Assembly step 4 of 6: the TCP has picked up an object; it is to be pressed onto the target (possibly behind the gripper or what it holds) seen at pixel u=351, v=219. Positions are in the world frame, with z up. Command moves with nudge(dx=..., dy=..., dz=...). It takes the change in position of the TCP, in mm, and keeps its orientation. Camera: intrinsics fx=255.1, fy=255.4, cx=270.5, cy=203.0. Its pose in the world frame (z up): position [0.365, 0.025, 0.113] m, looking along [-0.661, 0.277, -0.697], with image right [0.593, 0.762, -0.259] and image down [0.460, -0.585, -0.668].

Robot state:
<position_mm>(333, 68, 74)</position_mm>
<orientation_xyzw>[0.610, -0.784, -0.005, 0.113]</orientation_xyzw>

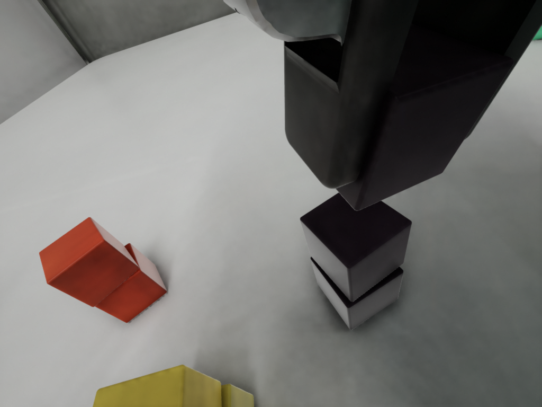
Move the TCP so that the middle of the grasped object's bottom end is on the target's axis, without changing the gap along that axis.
nudge(dx=-4, dy=-2, dz=0)

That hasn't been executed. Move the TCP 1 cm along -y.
nudge(dx=0, dy=-10, dz=0)
